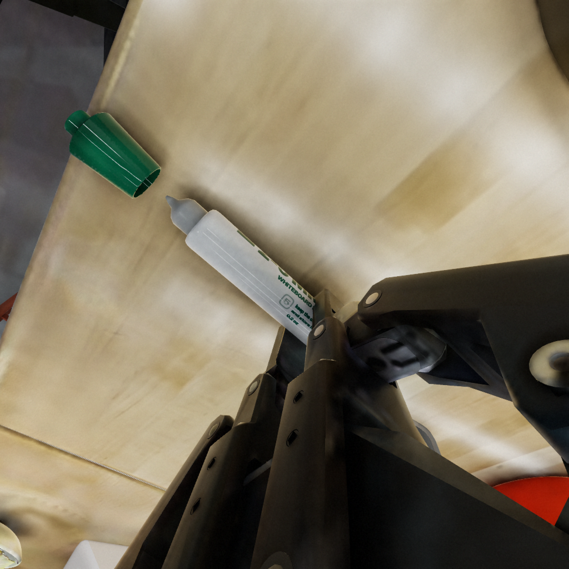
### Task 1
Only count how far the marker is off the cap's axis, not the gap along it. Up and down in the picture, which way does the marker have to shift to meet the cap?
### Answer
Down
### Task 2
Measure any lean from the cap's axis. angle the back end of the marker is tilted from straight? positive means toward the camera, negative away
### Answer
+6°
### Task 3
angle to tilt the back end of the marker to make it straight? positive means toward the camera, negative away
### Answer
-6°
